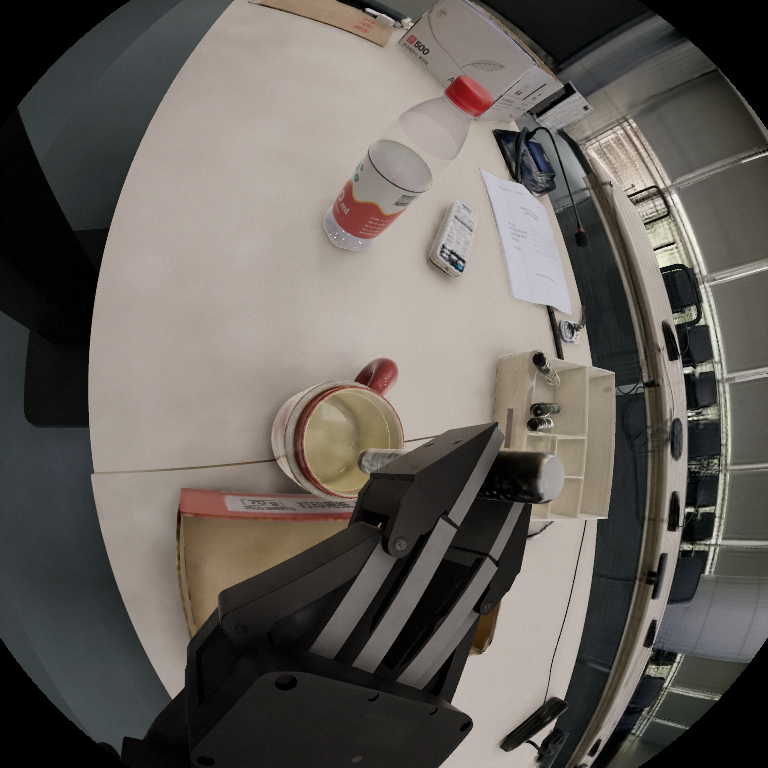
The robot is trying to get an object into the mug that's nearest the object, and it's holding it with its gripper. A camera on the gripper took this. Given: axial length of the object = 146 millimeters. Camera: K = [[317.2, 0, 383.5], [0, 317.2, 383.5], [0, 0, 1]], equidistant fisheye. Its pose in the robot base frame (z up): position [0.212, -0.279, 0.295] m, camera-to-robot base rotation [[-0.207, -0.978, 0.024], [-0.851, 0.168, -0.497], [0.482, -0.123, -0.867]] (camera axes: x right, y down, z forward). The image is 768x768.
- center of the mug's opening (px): [356, 443]
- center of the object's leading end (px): [365, 460]
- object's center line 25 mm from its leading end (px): [380, 463]
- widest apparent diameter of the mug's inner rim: 106 px
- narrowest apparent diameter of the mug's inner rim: 96 px
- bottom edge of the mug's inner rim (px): [348, 495]
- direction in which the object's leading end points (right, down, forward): [-0.44, 0.17, 0.88]
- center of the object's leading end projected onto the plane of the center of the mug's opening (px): [363, 460]
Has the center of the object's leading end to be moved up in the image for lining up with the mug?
yes
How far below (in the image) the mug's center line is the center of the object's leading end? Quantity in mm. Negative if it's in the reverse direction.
11.2
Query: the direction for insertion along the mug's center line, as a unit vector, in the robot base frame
[0.00, 0.00, -1.00]
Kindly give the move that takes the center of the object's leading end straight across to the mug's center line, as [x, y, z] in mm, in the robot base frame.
[13.1, 2.1, 0.0]
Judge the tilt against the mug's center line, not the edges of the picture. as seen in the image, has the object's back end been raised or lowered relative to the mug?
it's been raised.
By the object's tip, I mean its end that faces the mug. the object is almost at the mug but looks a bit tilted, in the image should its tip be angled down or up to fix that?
its tip should be angled up.
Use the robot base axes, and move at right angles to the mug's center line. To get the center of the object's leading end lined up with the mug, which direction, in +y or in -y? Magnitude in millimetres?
2.1 mm +y
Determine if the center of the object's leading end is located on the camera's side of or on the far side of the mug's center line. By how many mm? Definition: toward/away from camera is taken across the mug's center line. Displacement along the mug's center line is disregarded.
7.2 mm to the far side
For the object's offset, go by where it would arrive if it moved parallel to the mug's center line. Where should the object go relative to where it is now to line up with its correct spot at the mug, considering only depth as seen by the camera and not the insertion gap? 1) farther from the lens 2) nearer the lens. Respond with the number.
2
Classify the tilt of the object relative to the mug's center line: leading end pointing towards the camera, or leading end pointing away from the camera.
away
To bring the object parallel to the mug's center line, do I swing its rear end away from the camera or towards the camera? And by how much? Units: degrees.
3.1° away
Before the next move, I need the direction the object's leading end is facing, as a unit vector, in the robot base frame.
[-0.05, -0.04, -1.00]
